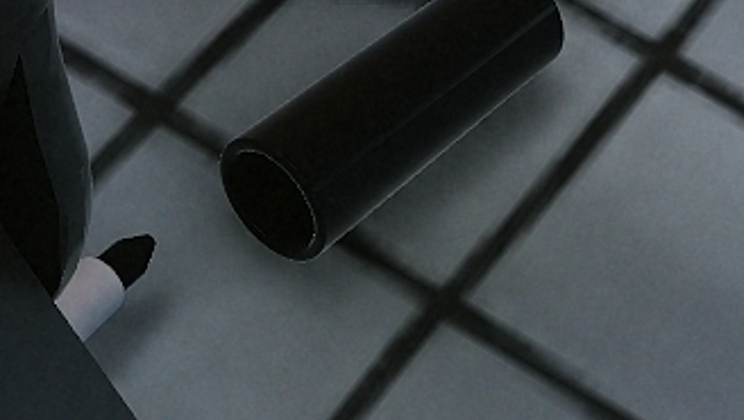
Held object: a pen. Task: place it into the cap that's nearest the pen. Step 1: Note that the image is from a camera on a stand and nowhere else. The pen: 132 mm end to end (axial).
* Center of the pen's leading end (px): [150, 240]
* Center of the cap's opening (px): [269, 202]
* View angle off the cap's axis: 59°
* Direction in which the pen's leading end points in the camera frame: [0.59, -0.57, 0.58]
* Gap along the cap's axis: 13 mm
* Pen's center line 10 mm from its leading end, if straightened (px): [79, 293]
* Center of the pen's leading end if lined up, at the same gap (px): [181, 269]
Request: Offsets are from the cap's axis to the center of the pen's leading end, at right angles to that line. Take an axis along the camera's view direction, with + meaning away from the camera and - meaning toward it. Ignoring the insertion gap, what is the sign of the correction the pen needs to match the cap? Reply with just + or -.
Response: -
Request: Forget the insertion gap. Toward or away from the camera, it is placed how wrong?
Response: Too far away from the camera
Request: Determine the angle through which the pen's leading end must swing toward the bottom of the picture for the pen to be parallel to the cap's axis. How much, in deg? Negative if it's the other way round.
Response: 3
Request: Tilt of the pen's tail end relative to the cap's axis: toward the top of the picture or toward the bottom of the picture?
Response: Down
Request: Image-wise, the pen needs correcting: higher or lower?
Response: Lower
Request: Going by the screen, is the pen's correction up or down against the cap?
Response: The correction is down on the screen.
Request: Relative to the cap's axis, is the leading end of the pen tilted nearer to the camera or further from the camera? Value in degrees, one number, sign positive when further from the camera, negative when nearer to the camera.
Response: 3
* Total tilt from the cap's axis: 4°
